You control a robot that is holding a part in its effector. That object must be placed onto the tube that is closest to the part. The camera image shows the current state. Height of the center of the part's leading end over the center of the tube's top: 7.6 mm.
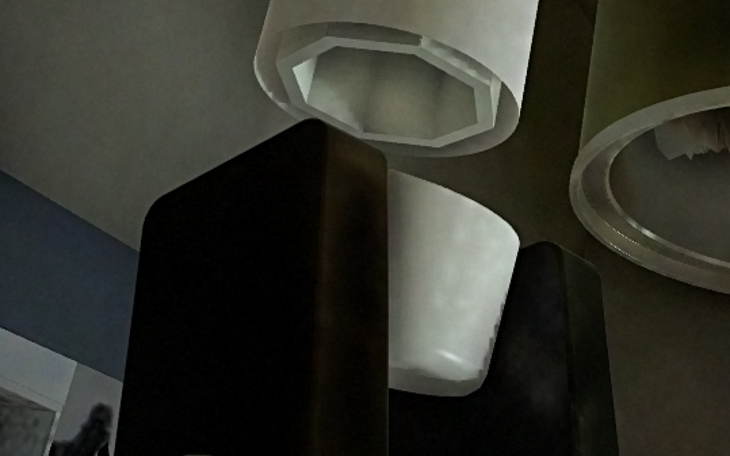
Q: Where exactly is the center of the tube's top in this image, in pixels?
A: [386, 96]

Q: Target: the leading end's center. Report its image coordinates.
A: [387, 208]

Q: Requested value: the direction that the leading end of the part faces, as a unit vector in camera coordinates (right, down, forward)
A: [0.25, -0.92, 0.30]

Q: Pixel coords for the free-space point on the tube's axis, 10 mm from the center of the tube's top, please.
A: [364, 202]

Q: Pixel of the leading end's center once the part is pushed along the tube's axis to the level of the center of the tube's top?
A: [402, 130]

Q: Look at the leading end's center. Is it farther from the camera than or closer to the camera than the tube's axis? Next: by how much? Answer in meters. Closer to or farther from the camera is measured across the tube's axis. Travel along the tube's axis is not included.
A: 0.0062 m farther

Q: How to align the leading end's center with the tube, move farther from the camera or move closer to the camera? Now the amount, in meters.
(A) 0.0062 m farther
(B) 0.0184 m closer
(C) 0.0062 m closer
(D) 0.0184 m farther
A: C

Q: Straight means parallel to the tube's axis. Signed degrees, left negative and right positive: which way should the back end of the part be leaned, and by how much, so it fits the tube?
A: +4°

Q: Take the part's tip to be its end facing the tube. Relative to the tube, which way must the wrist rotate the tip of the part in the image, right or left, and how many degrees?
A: Left, 4 degrees

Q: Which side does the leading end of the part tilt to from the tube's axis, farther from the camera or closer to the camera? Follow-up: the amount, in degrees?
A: 7° closer

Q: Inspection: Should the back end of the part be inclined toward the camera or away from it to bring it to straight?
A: The back end should be inclined 7° toward the camera.

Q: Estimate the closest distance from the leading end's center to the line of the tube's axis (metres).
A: 0.0065
